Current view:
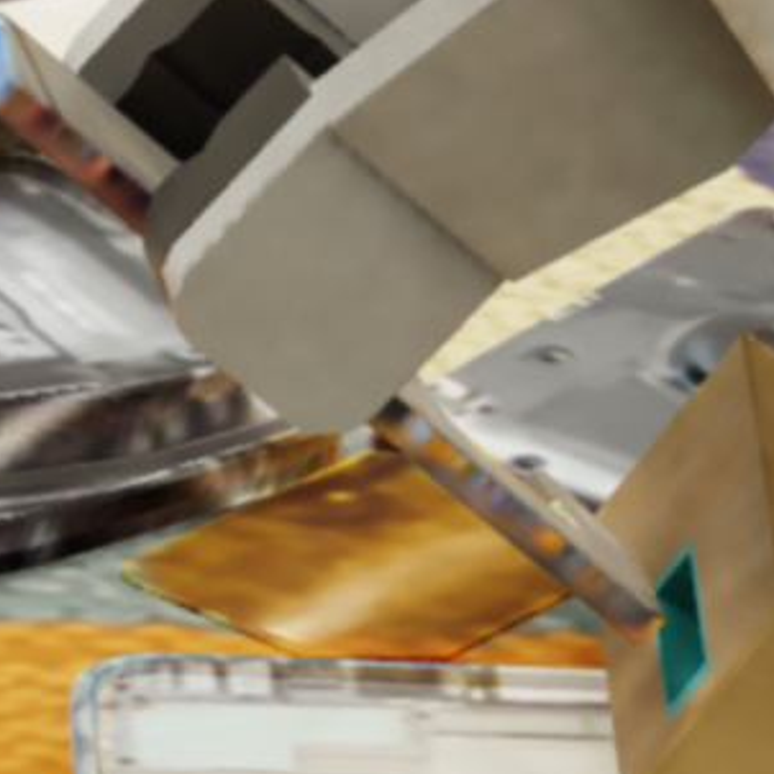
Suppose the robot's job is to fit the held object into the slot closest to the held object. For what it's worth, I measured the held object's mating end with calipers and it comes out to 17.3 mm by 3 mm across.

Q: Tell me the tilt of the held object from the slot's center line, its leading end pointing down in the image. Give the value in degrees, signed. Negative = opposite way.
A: 6

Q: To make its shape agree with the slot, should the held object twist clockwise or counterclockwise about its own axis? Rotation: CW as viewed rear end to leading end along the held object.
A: clockwise

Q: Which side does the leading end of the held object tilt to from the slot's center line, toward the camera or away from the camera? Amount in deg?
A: away, 7°

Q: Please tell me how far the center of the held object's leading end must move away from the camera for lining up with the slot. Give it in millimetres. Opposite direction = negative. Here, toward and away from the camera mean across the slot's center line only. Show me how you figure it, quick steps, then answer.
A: Leading end at [646, 607], slot at [679, 629]
Gap along the axis ≈ 4.5 mm
Pushed straight in, it lands at [695, 639]
Its miss has a component of 19.6 px toward the camera
Scale that way ≈ 4.2 px/mm
Offset = 19.6 / 4.2 = 4.7 mm
=> 4.7
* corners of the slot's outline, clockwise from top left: [689, 552], [705, 662], [668, 707], [653, 595]
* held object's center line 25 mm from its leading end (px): [403, 402]
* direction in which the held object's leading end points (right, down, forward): [0.67, 0.58, 0.46]
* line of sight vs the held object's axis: 65°
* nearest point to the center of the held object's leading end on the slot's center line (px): [630, 596]
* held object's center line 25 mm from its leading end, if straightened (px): [369, 425]
